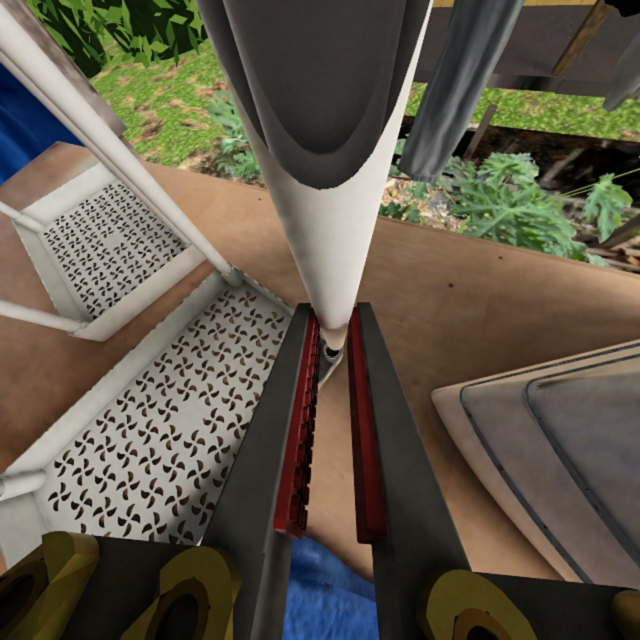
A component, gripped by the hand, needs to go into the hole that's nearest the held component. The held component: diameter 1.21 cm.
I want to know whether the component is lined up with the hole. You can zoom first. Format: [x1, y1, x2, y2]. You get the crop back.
[300, 310, 400, 410]
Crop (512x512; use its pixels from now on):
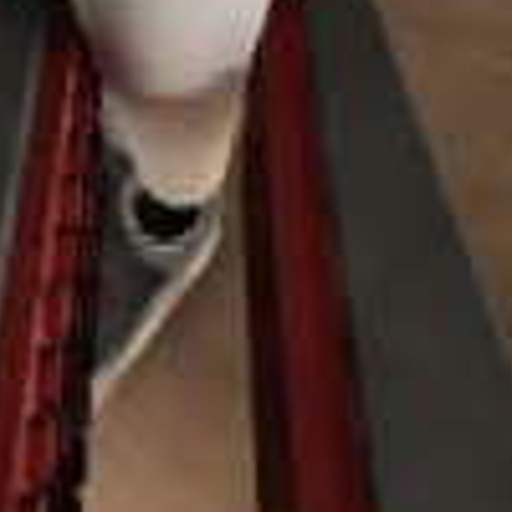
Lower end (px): (181, 163)
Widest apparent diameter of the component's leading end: 87 px
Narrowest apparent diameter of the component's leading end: 85 px
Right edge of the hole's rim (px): (200, 202)
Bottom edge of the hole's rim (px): (165, 239)
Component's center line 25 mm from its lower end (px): (179, 134)
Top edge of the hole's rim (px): (163, 167)
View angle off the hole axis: 12 degrees
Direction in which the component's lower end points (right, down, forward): [0.08, 0.24, 0.97]
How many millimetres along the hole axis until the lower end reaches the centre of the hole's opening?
Unclear when looking along the axis: roughly 26 to 45 mm. A side view would settle it.
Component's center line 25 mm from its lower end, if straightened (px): (174, 110)
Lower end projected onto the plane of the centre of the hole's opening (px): (187, 212)
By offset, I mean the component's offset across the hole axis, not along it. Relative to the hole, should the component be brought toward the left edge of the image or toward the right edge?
It should be brought toward the left edge.
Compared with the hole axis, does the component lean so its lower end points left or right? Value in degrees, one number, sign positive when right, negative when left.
-1
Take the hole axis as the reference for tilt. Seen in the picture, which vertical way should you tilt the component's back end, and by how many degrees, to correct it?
Up, 7°
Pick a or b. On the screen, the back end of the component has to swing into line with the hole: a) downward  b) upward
b
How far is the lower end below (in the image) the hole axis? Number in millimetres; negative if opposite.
+1.8
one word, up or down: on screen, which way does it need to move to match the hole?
up
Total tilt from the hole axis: 7 degrees
